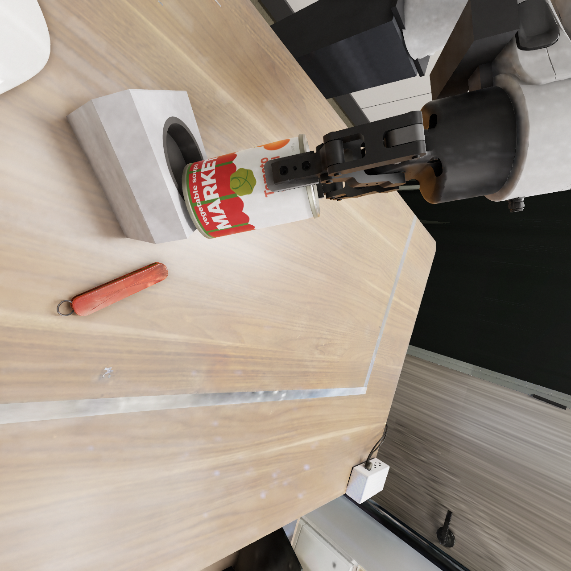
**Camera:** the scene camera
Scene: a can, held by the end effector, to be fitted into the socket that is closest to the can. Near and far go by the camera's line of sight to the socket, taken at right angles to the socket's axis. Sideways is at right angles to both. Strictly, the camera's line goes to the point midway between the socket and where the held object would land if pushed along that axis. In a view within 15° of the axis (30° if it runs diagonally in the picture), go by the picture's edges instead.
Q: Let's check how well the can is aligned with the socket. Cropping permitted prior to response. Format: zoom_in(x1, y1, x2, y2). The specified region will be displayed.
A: zoom_in(100, 90, 340, 330)
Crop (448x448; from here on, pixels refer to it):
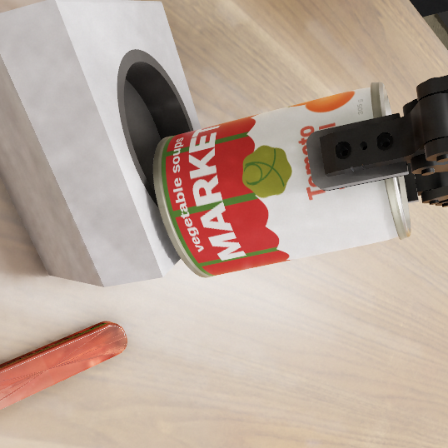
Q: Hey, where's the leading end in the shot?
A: (189, 209)
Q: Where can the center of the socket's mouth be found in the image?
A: (165, 141)
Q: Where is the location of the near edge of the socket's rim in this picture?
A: (131, 143)
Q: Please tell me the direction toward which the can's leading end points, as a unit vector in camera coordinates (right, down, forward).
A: [-0.97, 0.16, 0.19]
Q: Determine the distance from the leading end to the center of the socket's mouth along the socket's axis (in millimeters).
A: 4.9 mm
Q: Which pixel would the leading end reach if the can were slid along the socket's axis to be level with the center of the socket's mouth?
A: (180, 211)
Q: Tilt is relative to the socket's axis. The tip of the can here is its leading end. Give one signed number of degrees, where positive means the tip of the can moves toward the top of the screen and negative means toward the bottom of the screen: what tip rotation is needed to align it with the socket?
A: 2
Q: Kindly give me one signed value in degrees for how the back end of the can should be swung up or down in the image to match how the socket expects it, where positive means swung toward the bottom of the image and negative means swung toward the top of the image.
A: +2°
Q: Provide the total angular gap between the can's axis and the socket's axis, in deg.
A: 2 degrees
